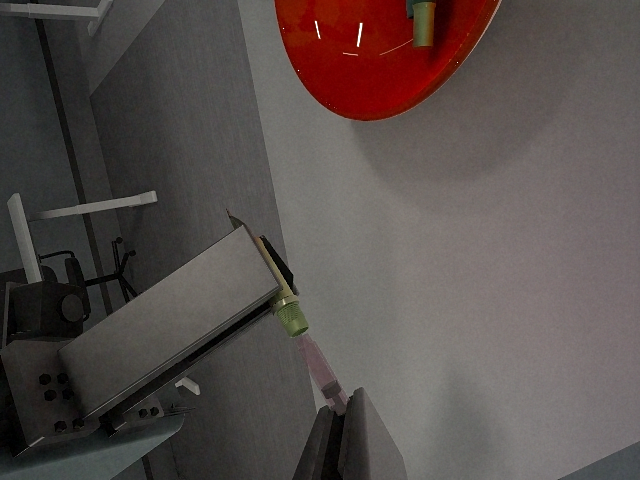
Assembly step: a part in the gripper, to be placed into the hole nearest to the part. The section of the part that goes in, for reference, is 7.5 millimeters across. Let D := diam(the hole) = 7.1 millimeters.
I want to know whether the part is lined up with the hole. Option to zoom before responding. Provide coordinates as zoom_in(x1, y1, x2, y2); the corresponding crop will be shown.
zoom_in(250, 280, 370, 400)
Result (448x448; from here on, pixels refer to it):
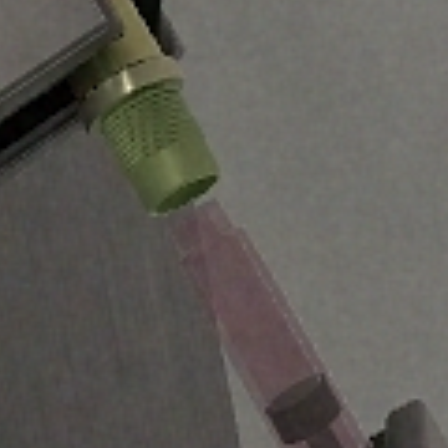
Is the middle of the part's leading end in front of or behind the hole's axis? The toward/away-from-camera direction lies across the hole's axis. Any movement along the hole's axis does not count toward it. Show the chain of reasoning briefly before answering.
Leading end at [193, 213], hole at [186, 194]
Gap along the axis ≈ 3.1 mm
Pushed straight in, it lands at [177, 185]
Its miss has a component of 12.6 px toward the viewer
Scale that way ≈ 2.33 px/mm
Offset = 12.6 / 2.33 = 5.4 mm
So: In front
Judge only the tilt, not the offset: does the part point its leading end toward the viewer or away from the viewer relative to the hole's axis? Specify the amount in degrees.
21° toward
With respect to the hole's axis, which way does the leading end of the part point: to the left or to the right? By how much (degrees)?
0°
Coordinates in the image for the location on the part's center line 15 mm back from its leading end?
[271, 350]
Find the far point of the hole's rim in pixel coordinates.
[190, 201]
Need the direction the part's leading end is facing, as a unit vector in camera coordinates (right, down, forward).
[-0.50, -0.87, 0.01]
